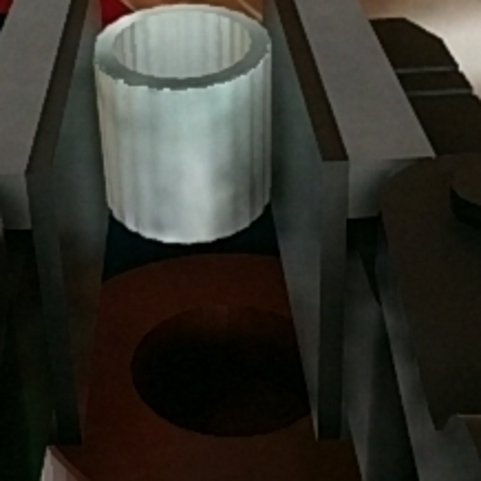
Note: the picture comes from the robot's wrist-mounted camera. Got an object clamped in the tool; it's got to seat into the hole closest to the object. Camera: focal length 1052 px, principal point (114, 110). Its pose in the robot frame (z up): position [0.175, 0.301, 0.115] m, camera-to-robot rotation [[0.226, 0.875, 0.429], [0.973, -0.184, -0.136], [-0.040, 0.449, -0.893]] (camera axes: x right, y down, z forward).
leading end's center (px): (187, 195)
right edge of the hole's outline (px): (330, 365)
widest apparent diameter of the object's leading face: 165 px
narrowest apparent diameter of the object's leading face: 100 px
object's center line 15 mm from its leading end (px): (181, 58)
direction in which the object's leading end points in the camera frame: [0.07, 0.84, 0.53]
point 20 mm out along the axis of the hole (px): (227, 196)
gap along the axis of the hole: 19.1 mm
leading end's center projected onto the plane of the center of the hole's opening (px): (192, 353)
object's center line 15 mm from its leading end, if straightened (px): (183, 50)

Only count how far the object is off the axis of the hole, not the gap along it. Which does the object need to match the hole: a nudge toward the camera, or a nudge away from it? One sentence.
It needs a nudge toward the camera.

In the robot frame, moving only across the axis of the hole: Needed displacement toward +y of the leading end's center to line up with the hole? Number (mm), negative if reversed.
+3.6

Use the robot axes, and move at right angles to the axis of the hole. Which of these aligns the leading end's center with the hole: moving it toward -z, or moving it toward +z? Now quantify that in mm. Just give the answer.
+z, 2.0 mm

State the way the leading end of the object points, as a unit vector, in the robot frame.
[0.98, -0.16, -0.10]

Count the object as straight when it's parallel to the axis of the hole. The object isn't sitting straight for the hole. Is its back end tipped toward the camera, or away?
Toward

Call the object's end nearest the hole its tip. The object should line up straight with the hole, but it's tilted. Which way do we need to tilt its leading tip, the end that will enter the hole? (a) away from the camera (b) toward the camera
b

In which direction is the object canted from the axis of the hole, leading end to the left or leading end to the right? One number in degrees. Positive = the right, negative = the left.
0

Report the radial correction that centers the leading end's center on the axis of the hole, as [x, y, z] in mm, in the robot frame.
[0.6, 3.6, 2.0]
